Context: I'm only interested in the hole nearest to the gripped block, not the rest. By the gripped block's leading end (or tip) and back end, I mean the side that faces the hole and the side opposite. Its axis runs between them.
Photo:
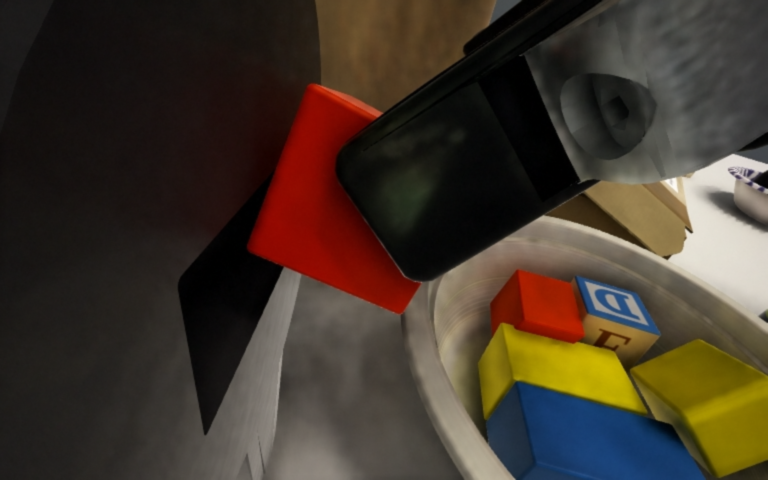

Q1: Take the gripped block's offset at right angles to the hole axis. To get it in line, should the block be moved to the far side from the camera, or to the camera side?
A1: To the camera side, 8 mm.
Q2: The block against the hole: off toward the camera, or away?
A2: away
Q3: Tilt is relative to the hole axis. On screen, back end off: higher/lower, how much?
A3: Lower, 15°
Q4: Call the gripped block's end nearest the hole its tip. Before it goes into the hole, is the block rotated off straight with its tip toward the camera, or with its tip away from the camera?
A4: It's rotated with its tip toward the camera.
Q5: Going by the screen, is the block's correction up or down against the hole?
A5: The correction is down on the screen.
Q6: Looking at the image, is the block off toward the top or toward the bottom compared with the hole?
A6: It's off toward the top of the image.
